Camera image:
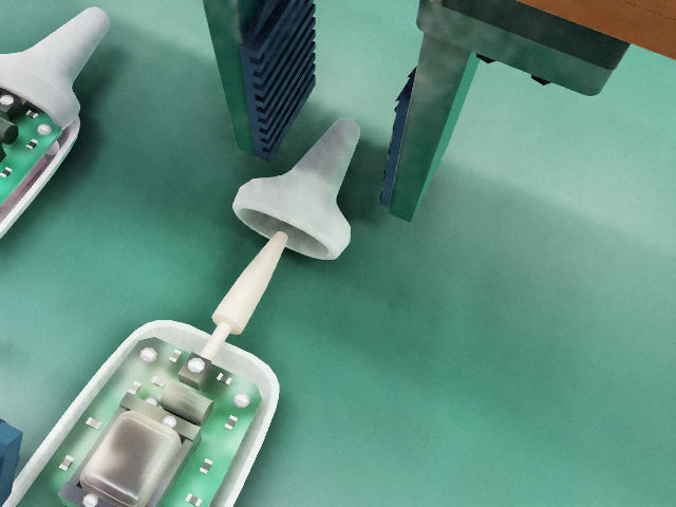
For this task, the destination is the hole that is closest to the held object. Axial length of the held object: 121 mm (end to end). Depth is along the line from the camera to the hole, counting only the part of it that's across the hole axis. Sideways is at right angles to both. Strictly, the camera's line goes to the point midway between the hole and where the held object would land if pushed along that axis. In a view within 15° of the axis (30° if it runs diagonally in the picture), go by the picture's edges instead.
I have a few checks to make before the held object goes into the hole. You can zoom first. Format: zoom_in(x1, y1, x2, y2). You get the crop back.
zoom_in(180, 150, 370, 340)
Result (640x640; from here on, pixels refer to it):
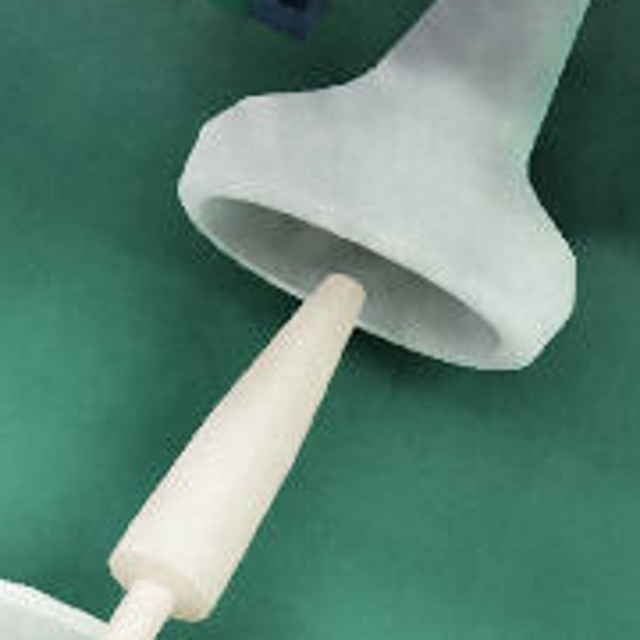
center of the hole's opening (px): [350, 277]
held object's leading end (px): [346, 288]
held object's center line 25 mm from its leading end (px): [154, 593]
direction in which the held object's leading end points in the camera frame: [0.41, -0.73, 0.55]
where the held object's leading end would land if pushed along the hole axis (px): [356, 272]

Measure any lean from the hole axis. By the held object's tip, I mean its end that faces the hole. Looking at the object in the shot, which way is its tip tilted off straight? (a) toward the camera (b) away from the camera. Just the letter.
b
